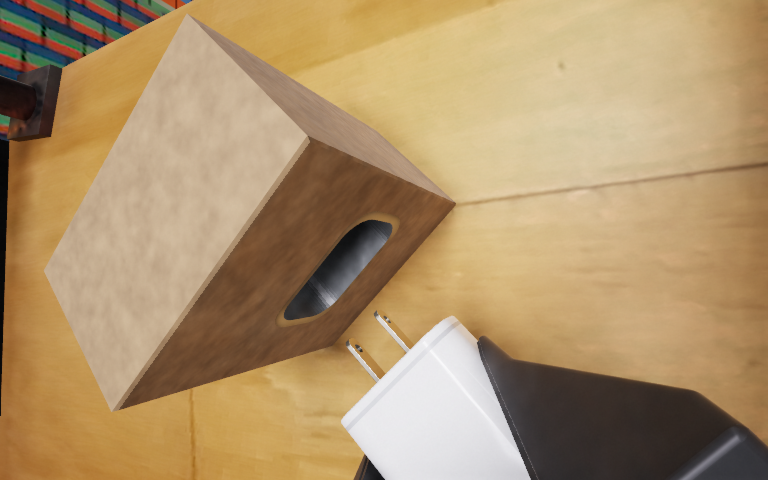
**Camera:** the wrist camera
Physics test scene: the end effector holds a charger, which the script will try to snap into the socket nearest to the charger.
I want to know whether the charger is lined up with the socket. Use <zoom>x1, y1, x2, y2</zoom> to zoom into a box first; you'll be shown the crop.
<zoom>90, 30, 540, 480</zoom>
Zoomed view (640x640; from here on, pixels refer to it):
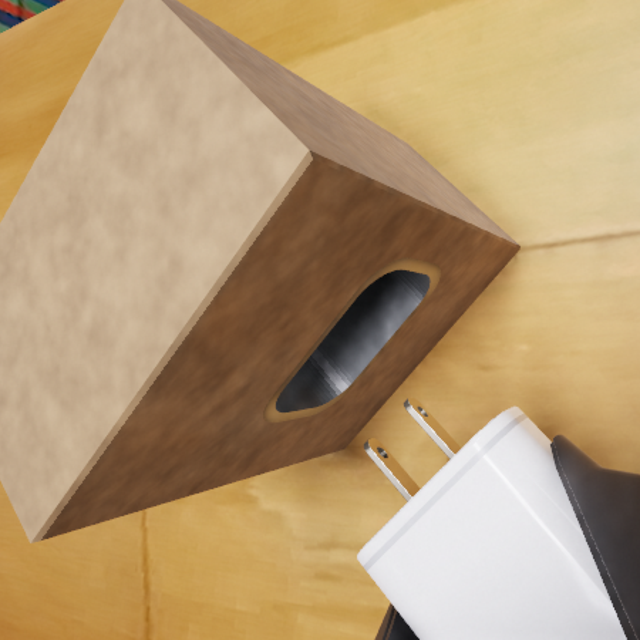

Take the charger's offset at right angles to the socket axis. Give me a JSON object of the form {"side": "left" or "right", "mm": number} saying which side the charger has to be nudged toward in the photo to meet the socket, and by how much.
{"side": "right", "mm": 5.3}

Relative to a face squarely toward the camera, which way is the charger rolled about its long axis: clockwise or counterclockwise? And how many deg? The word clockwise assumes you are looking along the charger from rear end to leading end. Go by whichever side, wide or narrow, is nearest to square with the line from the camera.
counterclockwise, 20°

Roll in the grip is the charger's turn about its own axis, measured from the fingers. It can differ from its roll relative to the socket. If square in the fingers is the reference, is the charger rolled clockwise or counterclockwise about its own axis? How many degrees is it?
counterclockwise, 1°

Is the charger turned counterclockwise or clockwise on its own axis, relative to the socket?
clockwise

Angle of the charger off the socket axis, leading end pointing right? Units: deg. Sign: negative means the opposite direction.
-1

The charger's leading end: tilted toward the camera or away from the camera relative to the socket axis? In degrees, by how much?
toward, 4°

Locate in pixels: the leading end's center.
[387, 420]

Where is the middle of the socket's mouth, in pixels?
[355, 344]

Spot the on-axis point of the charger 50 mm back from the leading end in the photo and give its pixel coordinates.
[560, 618]

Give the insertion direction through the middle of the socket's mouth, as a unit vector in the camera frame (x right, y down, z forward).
[-0.64, -0.67, 0.37]

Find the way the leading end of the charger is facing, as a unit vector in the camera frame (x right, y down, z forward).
[-0.66, -0.69, 0.30]

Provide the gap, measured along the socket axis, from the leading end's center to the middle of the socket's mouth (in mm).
18.5 mm

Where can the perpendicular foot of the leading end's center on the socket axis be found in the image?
[407, 404]
